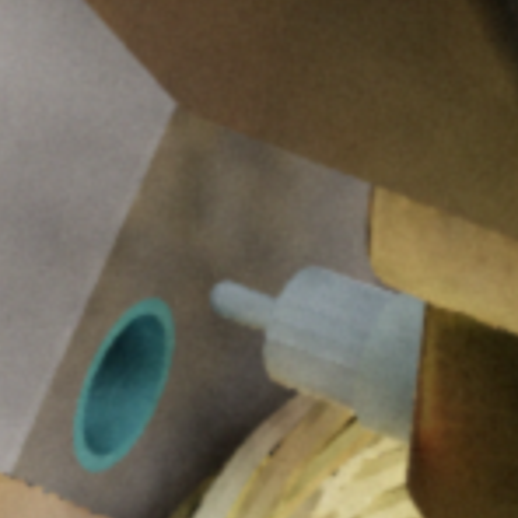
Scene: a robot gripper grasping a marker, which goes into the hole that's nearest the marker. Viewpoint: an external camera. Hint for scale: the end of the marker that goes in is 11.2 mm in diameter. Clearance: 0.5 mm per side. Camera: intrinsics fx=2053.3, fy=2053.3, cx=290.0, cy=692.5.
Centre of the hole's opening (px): (125, 385)
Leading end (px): (212, 293)
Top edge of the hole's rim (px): (154, 315)
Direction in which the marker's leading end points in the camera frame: [-0.83, -0.38, 0.41]
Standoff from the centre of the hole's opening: 0.0044 m
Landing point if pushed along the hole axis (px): (164, 273)
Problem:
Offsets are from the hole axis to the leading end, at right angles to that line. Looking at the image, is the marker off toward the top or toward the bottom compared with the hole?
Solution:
It's off toward the top of the image.
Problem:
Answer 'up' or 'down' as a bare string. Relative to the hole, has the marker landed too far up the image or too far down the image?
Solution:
up
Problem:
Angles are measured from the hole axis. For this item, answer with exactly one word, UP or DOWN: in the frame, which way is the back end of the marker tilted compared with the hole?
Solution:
UP
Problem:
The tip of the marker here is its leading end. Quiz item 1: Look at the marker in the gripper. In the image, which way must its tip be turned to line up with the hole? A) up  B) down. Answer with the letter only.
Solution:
A
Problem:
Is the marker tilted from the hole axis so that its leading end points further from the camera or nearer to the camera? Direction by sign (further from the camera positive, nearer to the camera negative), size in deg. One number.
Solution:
7.2
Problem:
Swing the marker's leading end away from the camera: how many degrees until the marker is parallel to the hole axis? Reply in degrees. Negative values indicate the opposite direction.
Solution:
-7.2
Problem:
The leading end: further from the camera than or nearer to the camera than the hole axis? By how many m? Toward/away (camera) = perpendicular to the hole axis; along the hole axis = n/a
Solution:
Nearer, 0.0011 m
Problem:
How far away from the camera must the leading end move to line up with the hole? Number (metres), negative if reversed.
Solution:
0.0011
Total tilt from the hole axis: 7.3 degrees
